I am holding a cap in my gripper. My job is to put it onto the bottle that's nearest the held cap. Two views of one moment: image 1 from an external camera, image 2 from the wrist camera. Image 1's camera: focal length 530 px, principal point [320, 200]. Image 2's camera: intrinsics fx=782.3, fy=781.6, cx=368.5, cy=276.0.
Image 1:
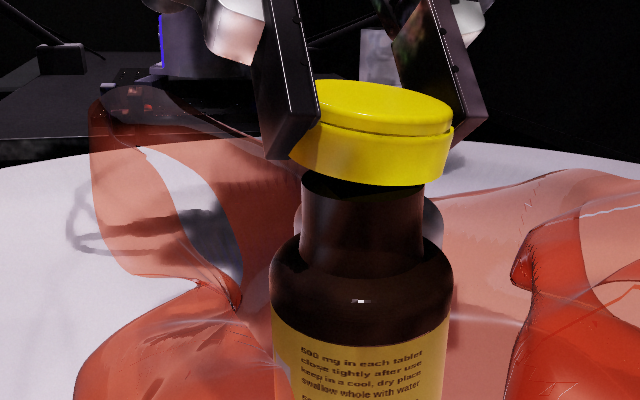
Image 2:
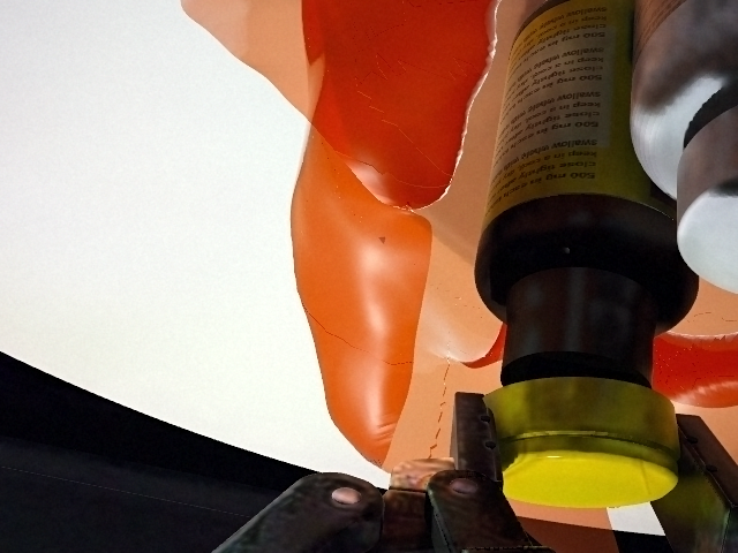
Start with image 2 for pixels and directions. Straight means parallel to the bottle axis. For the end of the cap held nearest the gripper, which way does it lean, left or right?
right
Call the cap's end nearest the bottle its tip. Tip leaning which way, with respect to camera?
Toward the camera.
